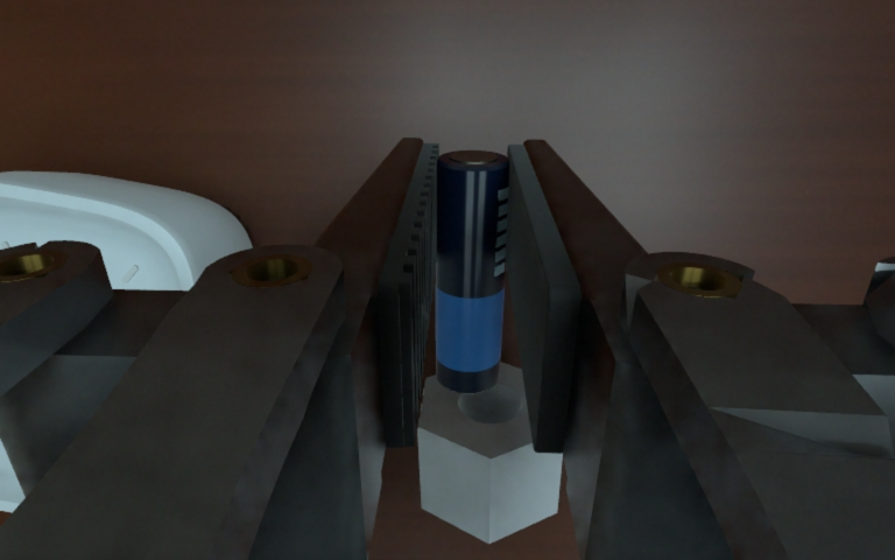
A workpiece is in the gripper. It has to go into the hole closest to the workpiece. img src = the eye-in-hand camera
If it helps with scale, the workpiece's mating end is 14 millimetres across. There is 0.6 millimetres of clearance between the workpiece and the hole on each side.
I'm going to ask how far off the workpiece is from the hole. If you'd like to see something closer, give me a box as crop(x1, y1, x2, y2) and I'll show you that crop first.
crop(300, 140, 710, 550)
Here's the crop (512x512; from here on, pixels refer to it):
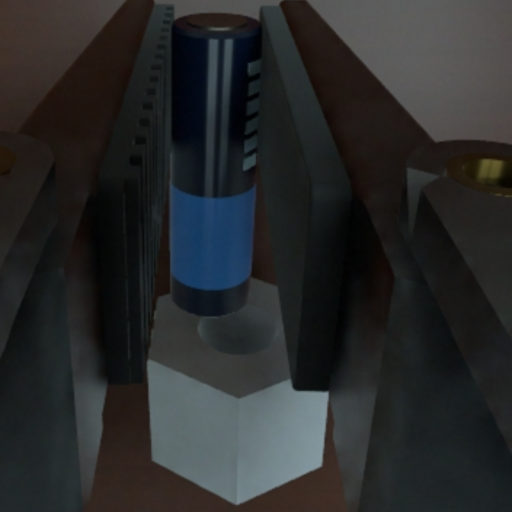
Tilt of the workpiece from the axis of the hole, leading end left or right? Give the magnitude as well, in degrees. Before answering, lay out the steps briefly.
Leading end at [209, 301]
50 mm back along its center line: [217, 21]
If it were straight, that would be at [208, 22]
The difference has a component of 8.2 px right
At about 6.81 px/mm, that's 8.2 / 6.81 = 1.2 mm
Its back end leans asin(1.2 / 50) = 1° that way, so its leading end points left
Final answer: left, 1°
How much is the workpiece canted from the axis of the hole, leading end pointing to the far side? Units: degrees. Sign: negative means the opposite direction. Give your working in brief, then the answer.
Leading end at [209, 301]
50 mm back along its center line: [217, 21]
If it were straight, that would be at [208, 22]
The difference has a component of 1.2 px to the far side
At about 1.74 px/mm, that's 1.2 / 1.74 = 0.7 mm
Its back end leans asin(0.7 / 50) = 1° that way, so its leading end points to the near side
Final answer: -1
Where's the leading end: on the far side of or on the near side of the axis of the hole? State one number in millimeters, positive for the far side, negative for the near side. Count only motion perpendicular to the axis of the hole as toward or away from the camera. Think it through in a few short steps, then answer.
Leading end at [209, 301], hole at [238, 328]
Gap along the axis ≈ 10.4 mm
Pushed straight in, it lands at [209, 348]
Its miss has a component of 20.8 px to the near side
Scale that way ≈ 3.46 px/mm
Offset = 20.8 / 3.46 = 6.0 mm
Final answer: -6.0
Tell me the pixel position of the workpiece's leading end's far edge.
[210, 281]
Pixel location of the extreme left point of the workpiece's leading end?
[173, 300]
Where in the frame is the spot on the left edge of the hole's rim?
[198, 327]
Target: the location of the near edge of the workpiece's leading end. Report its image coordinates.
[208, 324]
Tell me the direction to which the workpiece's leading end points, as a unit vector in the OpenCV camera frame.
[-0.01, 0.90, 0.43]
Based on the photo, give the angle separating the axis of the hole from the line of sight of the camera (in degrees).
52°
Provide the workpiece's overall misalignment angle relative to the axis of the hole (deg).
2°
